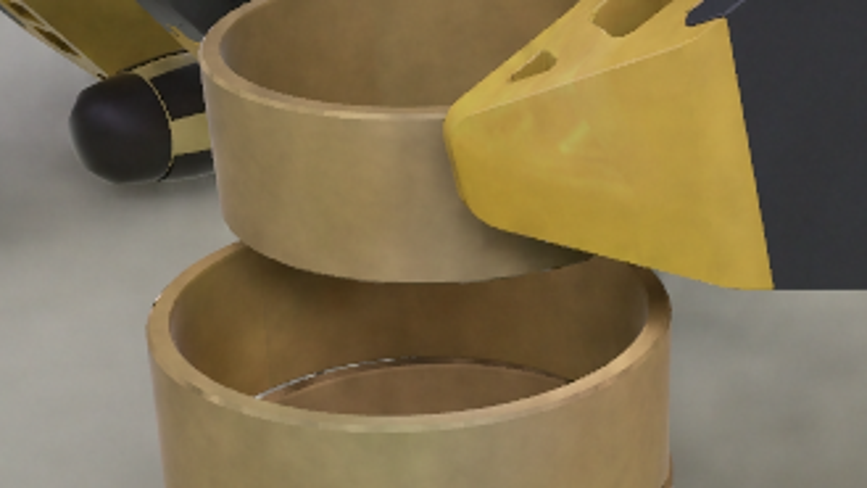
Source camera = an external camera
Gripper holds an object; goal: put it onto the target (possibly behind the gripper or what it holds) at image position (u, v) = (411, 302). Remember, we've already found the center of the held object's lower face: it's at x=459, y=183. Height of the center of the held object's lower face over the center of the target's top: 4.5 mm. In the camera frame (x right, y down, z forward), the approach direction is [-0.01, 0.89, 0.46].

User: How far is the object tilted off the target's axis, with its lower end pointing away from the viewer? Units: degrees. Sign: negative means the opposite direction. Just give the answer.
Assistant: 1

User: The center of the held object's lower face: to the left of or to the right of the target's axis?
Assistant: Right

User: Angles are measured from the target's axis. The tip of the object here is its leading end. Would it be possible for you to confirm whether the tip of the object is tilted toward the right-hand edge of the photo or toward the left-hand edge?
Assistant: It is tilted toward the right-hand edge.

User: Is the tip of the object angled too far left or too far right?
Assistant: Too far right

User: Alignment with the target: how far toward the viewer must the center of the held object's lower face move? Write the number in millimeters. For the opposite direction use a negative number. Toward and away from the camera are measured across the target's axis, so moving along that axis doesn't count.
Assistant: 31

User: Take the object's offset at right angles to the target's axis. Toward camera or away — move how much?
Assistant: 31 mm toward the camera.

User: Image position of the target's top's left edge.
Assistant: x=144, y=312

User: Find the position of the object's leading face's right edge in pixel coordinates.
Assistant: x=693, y=166

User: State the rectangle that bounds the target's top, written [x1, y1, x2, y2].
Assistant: [145, 205, 669, 426]

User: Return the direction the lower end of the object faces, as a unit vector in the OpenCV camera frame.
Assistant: [0.03, 0.88, 0.48]

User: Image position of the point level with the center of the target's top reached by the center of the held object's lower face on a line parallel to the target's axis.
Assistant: x=460, y=212

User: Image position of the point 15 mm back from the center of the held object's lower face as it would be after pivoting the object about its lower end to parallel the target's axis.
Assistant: x=456, y=84
